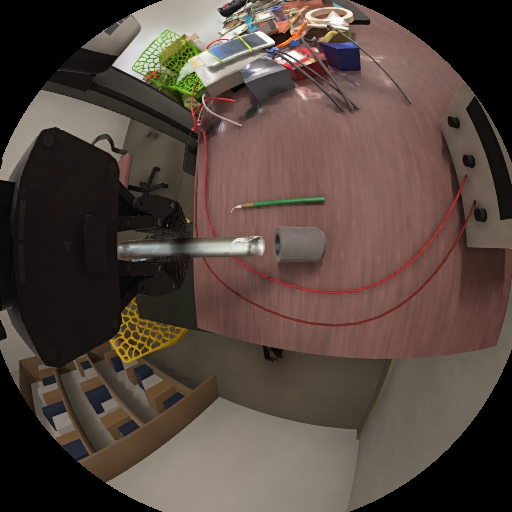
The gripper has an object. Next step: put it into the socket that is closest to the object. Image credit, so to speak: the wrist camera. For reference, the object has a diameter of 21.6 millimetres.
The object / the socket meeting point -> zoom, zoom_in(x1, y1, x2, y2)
zoom_in(200, 190, 310, 300)
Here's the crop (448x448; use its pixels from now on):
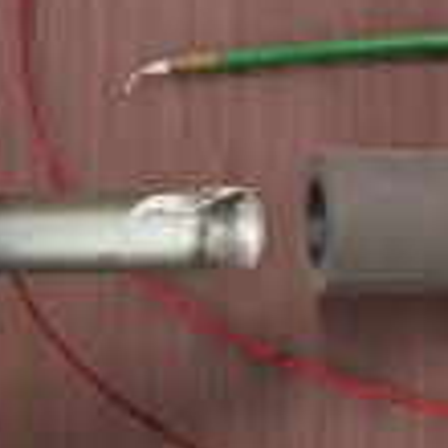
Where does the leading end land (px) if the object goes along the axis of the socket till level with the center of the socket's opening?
(324, 228)
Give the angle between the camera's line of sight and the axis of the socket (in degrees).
76
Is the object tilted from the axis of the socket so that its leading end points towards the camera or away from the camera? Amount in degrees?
1° away
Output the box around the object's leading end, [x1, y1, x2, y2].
[252, 192, 265, 265]
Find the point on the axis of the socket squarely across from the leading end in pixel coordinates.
(252, 222)
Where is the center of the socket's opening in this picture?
(315, 221)
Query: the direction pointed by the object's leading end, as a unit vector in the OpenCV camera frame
[0.99, -0.02, 0.14]
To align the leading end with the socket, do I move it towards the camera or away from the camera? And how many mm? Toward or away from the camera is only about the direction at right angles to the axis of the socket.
Hard to tell from this view: probably between 4.0 mm away and 24.0 mm away. A closer look or another angle would help.
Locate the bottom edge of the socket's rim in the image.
(315, 261)
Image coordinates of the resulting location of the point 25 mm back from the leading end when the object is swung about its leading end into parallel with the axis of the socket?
(164, 230)
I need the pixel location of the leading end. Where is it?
(258, 229)
